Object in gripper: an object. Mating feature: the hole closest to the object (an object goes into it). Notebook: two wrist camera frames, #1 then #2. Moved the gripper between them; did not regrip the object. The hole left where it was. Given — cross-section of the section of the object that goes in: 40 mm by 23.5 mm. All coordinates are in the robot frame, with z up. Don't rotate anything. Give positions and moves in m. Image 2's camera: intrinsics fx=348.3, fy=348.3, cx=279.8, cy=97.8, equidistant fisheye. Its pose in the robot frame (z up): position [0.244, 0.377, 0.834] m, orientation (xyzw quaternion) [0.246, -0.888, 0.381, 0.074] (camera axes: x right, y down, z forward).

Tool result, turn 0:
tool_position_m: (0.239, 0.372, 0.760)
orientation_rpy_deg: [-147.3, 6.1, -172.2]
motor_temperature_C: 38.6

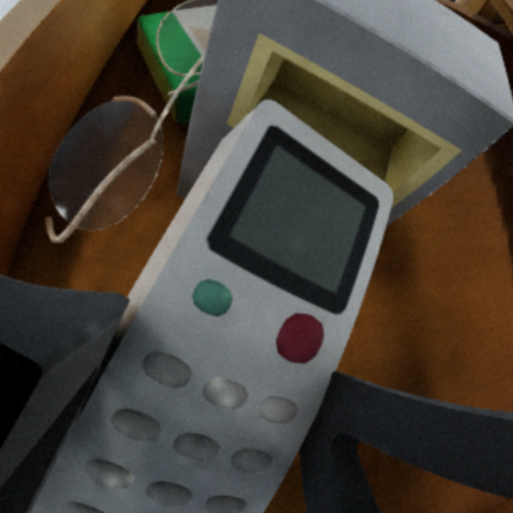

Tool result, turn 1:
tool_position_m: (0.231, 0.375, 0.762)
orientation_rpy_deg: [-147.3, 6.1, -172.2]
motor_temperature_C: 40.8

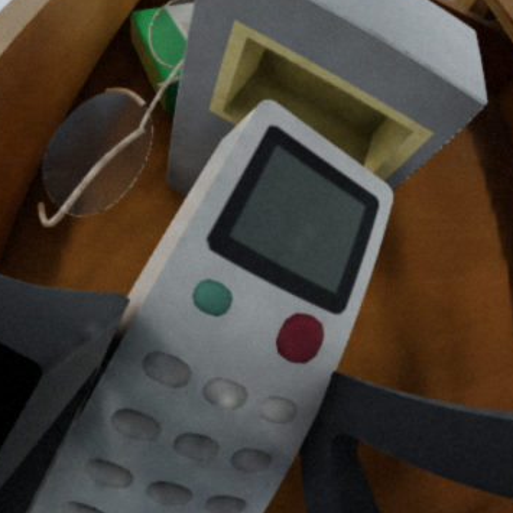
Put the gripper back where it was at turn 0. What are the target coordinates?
(0.239, 0.372, 0.760)
